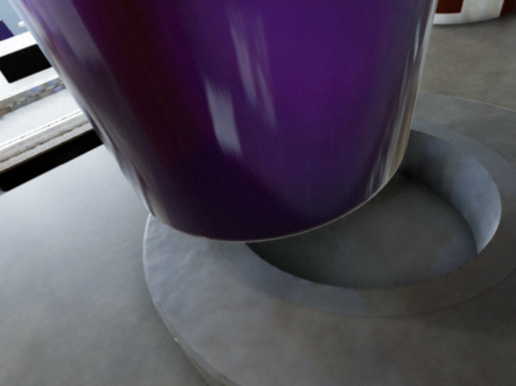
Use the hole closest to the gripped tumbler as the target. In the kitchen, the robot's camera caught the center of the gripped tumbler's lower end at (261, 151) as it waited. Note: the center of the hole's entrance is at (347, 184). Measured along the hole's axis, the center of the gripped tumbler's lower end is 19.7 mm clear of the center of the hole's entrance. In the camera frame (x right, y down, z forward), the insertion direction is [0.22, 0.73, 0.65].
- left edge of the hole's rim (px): (230, 194)
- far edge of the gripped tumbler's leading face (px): (267, 97)
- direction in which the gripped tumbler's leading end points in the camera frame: [0.24, 0.71, 0.66]
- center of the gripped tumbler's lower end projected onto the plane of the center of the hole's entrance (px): (271, 205)

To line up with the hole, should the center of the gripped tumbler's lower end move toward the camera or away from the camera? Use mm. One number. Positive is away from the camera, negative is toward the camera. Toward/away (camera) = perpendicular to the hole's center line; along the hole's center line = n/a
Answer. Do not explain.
6.8

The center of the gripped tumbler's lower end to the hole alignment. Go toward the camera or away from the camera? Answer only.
away

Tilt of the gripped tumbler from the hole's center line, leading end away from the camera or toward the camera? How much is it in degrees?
1° away

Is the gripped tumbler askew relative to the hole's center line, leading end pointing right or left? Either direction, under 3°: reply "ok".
ok

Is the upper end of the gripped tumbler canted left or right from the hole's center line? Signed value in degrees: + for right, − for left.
-1
